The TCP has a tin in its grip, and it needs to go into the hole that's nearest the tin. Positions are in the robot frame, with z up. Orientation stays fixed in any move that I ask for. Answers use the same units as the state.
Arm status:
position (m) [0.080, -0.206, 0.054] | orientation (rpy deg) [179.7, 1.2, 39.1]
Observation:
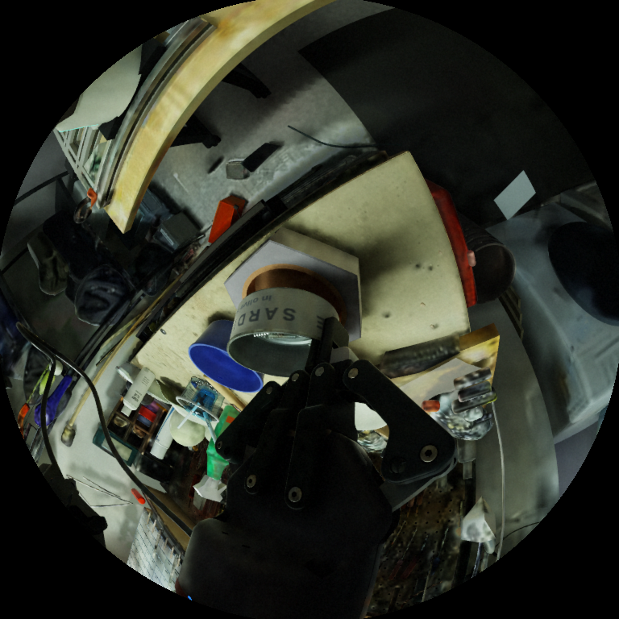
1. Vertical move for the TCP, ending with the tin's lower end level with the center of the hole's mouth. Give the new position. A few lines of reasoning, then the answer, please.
Now at [0.080, -0.206, 0.054]
Move by [0.000, 0.000, -0.011]
x: 0.080 + 0.000 = 0.080
y: -0.206 + 0.000 = -0.206
z: 0.054 - 0.011 = 0.043
Answer: [0.080, -0.206, 0.043]
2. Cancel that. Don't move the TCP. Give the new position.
[0.080, -0.206, 0.054]
